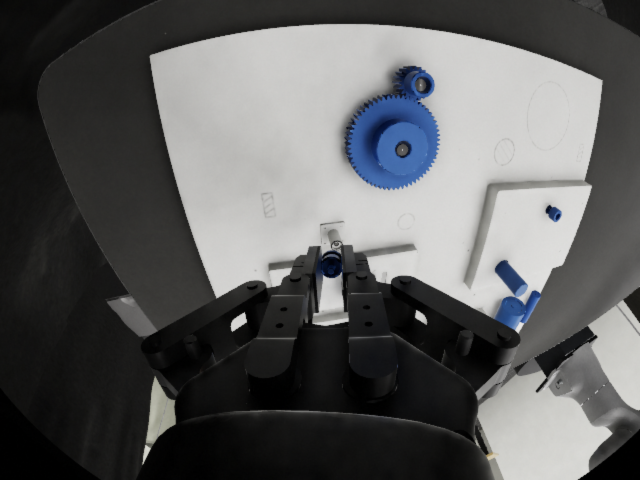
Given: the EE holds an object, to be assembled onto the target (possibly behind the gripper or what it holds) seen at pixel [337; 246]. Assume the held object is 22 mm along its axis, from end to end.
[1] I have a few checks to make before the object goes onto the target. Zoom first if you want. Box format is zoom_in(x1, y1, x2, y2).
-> zoom_in(270, 210, 370, 310)
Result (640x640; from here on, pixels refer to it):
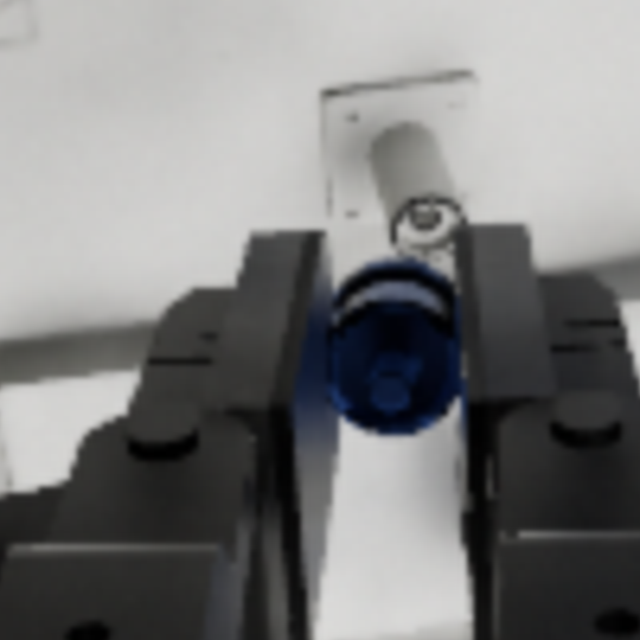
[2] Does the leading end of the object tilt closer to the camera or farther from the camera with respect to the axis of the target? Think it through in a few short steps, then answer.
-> Leading end at (397, 326)
20 mm back along its center line: (390, 386)
If it were straight, that would be at (435, 466)
The difference has a component of 74.1 px closer to the camera
At about 8.81 px/mm, that's 74.1 / 8.81 = 8.4 mm
Its rear end leans asin(8.4 / 20) = 25° that way, so its leading end points farther from the camera
=> Farther
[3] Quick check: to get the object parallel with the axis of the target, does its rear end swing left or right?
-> Right
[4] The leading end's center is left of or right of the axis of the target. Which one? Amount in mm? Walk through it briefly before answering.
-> Leading end at (397, 326), target at (429, 231)
Gap along the axis ≈ 21.1 mm
Pushed straight on, it lands at (364, 204)
Its miss has a component of 54.7 px left
Scale that way ≈ 9.58 px/mm
Offset = 54.7 / 9.58 = 5.7 mm
=> 5.7 mm left
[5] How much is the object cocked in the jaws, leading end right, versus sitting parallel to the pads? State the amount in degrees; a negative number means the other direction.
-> 0
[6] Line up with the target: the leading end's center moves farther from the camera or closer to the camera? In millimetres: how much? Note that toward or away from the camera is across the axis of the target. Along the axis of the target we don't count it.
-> 5.6 mm farther
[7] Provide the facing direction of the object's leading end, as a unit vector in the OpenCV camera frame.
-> [0.07, -0.18, 0.98]
